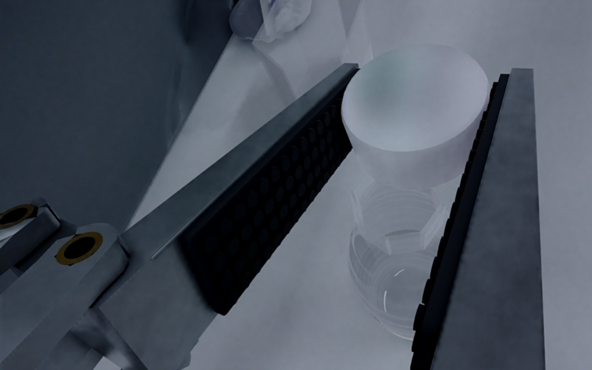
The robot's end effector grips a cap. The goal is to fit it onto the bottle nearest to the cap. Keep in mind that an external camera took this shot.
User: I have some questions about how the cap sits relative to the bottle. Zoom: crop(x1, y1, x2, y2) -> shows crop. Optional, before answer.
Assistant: crop(230, 30, 490, 290)
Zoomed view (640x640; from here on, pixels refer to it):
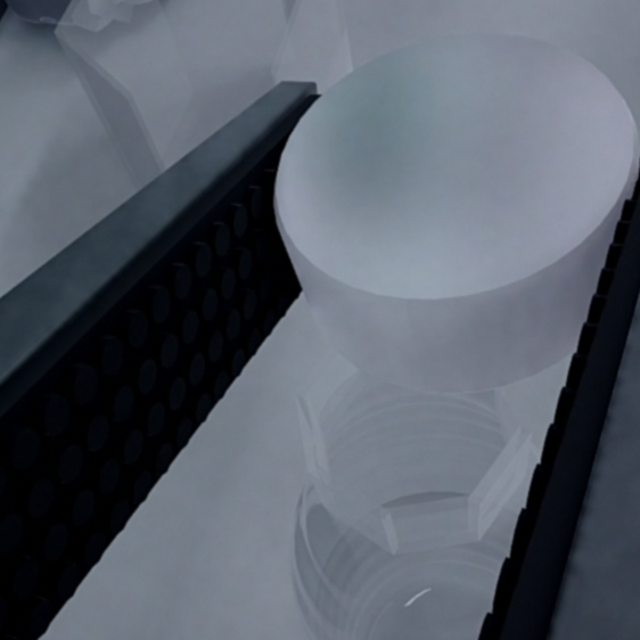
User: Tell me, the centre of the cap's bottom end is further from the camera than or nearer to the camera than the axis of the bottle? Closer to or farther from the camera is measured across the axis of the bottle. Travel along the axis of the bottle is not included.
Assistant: Further
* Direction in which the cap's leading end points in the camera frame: [0.35, 0.47, 0.81]
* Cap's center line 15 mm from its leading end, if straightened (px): x=455, y=186
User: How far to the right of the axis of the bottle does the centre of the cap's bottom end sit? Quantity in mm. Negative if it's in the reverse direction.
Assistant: 6.8
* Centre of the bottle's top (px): x=406, y=411
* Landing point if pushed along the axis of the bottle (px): x=458, y=323
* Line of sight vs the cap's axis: 36°
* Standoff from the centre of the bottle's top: 12.7 mm
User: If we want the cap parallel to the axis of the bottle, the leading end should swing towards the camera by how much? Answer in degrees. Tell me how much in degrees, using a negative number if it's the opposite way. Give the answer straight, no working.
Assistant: -3
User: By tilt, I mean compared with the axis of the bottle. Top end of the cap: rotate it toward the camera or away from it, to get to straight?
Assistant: Toward
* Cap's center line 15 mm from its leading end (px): x=445, y=180
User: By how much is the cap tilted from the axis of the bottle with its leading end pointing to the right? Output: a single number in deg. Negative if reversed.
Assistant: 3
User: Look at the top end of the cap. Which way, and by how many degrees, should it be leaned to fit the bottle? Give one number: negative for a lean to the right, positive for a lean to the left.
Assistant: -3°
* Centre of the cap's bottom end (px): x=457, y=268
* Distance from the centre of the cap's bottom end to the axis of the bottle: 13.2 mm
